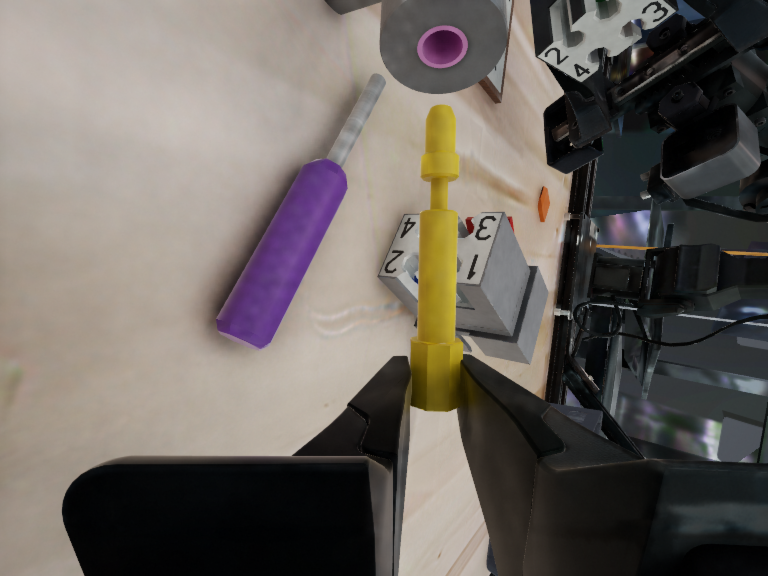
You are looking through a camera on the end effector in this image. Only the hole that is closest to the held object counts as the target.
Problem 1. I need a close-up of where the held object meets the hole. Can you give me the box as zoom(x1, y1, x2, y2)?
zoom(230, 0, 590, 360)
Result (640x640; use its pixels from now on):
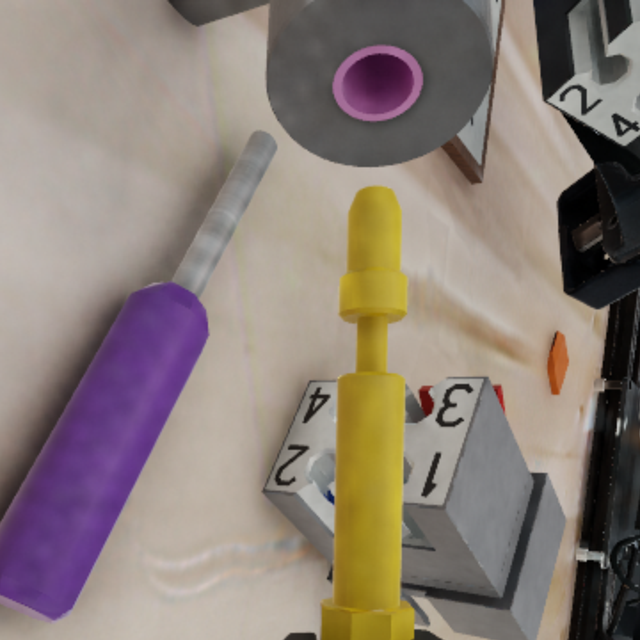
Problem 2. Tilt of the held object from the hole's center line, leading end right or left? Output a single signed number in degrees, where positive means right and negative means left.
1
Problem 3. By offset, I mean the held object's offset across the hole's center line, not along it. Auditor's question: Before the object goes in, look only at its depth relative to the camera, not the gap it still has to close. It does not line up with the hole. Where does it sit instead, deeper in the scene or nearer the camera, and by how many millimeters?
Nearer the camera, 1.7 mm
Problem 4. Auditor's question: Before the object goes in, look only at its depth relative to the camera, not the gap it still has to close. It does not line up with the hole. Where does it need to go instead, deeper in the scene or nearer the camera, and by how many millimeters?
Deeper in the scene, 1.7 mm
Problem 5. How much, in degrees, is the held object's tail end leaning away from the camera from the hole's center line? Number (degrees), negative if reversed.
20
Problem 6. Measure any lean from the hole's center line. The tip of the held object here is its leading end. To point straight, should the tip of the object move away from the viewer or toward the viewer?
away
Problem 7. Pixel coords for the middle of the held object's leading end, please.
(375, 191)
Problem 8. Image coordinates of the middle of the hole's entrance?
(377, 85)
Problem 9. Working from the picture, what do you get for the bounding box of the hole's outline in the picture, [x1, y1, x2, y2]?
[341, 53, 413, 114]
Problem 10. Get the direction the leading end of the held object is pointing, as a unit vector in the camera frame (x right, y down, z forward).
[0.01, -1.00, -0.05]
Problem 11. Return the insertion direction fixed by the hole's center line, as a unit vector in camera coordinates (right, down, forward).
[0.04, -0.96, 0.29]
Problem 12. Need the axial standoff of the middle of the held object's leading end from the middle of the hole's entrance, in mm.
20.6 mm
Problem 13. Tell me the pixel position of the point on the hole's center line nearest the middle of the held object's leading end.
(377, 200)
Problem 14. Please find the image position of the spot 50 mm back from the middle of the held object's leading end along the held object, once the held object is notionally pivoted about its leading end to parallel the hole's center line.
(375, 538)
